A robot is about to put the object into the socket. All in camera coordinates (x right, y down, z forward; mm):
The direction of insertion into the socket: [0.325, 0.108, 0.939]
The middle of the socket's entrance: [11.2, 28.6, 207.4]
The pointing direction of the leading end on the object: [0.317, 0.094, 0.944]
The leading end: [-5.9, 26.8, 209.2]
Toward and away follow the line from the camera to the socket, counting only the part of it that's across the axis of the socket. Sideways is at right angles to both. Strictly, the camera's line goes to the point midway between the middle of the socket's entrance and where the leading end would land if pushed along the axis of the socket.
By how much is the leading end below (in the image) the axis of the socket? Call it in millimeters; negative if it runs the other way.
-3.0

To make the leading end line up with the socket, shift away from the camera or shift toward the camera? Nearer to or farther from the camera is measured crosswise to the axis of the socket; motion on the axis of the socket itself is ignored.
Toward

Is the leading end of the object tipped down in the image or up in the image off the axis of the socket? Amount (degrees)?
Up, 1°

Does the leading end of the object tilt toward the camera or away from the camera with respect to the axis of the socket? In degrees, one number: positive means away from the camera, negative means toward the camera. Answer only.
0
